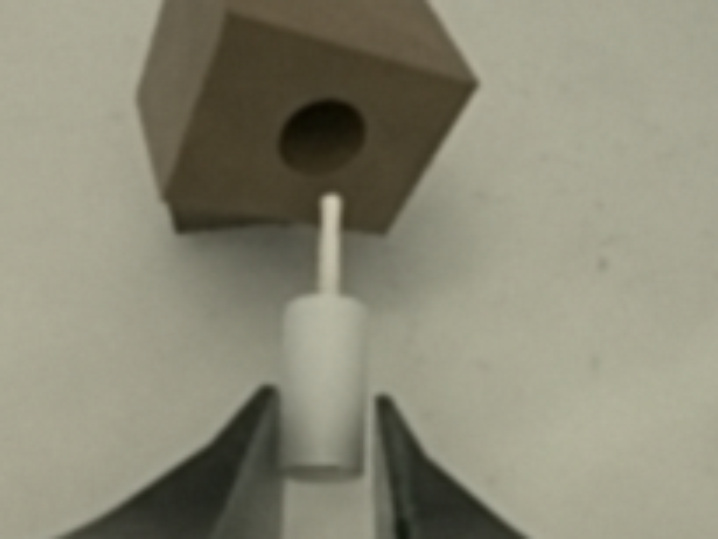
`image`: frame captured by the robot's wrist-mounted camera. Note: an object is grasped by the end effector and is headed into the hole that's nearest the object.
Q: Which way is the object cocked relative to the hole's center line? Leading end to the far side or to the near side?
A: near side

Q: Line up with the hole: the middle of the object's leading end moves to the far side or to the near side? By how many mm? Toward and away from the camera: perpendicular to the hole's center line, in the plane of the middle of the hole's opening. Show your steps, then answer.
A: Leading end at [331, 196], hole at [322, 139]
Gap along the axis ≈ 20.6 mm
Pushed straight in, it lands at [304, 130]
Its miss has a component of 14.9 px to the near side
Scale that way ≈ 3.73 px/mm
Offset = 14.9 / 3.73 = 4.0 mm
Final answer: 4.0 mm to the far side

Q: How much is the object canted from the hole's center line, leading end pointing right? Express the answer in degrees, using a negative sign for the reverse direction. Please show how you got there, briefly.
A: Leading end at [331, 196]
50 mm back along its center line: [322, 442]
If it were straight, that would be at [416, 399]
The difference has a component of 107.1 px left
At about 5.82 px/mm, that's 107.1 / 5.82 = 18.4 mm
Its tail end leans asin(18.4 / 50) = 22° that way, so its leading end points right
Final answer: 22
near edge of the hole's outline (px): [308, 104]
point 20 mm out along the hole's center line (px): [349, 201]
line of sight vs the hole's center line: 41°
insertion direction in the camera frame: [-0.31, -0.80, 0.52]
